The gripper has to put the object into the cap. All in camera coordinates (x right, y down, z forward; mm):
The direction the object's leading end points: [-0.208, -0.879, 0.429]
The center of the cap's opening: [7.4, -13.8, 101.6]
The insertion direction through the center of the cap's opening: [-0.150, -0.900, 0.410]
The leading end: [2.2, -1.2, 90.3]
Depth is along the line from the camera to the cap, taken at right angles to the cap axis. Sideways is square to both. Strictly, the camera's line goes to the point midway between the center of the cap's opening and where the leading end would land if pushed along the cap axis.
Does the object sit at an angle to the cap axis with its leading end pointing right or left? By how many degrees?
4 degrees left

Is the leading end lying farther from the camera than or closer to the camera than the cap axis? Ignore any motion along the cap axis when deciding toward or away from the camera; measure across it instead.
closer

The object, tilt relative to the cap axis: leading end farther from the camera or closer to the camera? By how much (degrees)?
1 degree farther

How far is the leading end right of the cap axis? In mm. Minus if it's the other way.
-6.7
